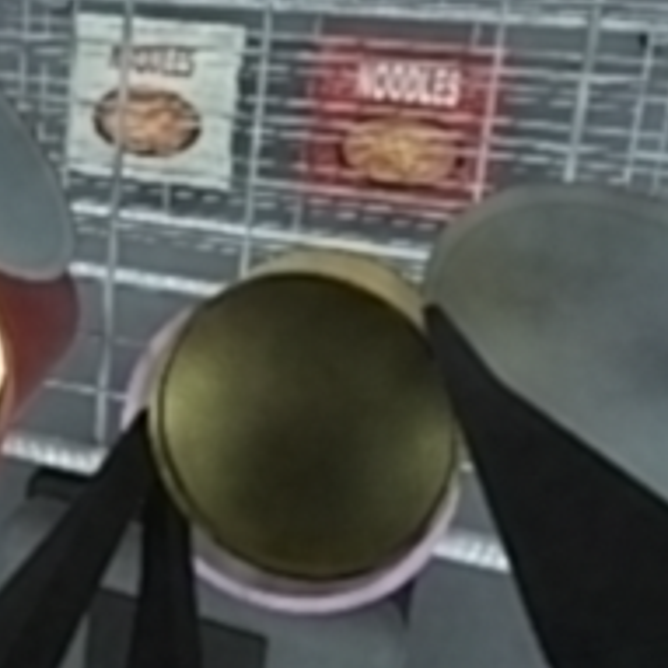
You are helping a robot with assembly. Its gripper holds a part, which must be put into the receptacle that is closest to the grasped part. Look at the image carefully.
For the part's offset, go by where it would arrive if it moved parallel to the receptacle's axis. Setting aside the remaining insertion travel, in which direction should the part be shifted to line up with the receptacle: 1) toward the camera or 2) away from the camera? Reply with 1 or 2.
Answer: 2
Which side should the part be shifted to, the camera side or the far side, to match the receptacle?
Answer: The far side, 30.9 mm.
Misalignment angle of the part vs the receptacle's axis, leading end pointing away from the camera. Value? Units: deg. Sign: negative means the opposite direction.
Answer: 4
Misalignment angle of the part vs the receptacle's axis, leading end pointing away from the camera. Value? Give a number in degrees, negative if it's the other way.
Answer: 4
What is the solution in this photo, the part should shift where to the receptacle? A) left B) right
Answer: A
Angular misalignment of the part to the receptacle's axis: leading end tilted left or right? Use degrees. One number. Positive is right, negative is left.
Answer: 2
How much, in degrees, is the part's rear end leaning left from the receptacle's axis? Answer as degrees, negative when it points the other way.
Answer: 2
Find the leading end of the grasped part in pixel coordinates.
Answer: (324, 368)
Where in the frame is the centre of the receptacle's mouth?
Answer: (281, 449)
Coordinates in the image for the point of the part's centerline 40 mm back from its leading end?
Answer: (298, 427)
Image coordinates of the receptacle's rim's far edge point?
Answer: (235, 580)
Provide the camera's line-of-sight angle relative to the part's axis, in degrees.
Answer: 18°
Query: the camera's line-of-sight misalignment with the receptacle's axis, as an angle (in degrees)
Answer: 29°
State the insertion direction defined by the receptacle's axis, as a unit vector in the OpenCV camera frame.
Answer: [0.24, -0.12, 0.96]
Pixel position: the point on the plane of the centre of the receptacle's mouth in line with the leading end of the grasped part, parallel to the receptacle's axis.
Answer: (328, 354)
